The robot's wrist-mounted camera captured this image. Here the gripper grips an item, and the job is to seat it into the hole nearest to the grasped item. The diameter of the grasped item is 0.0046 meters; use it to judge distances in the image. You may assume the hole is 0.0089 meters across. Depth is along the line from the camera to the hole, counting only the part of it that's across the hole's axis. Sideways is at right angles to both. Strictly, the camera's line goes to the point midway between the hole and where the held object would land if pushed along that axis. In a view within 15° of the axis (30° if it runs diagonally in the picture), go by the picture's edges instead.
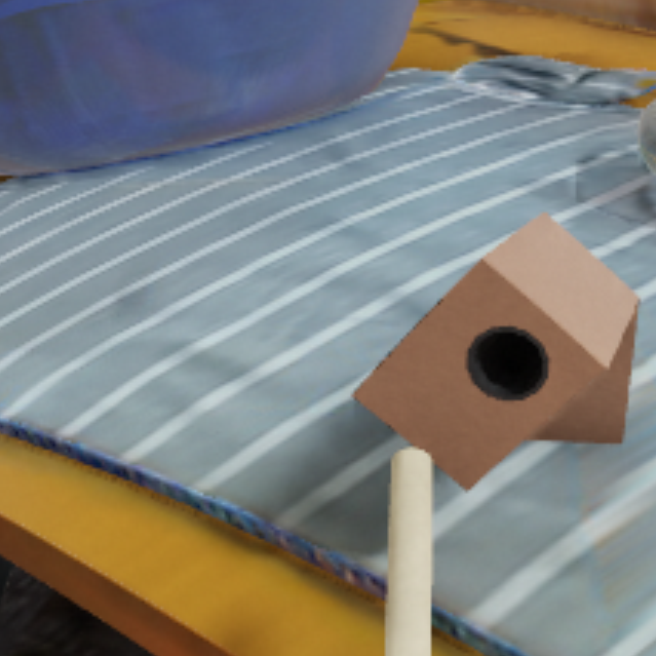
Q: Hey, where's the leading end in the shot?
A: [411, 456]

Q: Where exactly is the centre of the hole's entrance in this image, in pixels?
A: [507, 364]

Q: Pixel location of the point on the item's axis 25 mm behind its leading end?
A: [408, 618]

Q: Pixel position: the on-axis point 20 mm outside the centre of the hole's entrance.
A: [472, 410]

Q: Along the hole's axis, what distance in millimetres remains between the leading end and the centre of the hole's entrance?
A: 18.8 mm

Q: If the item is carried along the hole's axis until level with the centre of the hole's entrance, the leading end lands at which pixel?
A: [450, 407]

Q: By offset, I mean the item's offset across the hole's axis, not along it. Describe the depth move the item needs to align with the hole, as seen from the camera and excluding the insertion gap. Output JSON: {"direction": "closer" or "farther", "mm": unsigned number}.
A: {"direction": "closer", "mm": 9.6}

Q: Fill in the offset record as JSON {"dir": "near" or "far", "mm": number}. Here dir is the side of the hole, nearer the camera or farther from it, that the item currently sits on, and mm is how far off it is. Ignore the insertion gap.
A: {"dir": "far", "mm": 9.6}

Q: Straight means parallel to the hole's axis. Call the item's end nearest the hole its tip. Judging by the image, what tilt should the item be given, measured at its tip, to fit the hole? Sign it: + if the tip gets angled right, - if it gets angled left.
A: 22°

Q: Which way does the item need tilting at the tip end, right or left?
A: Right

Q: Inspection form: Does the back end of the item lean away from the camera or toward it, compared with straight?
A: The back end leans 11° away from the camera.

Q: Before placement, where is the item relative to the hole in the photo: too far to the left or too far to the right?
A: It's too far to the left.

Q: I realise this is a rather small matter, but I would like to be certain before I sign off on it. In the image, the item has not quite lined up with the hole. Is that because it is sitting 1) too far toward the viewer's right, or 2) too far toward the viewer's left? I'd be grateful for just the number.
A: 2
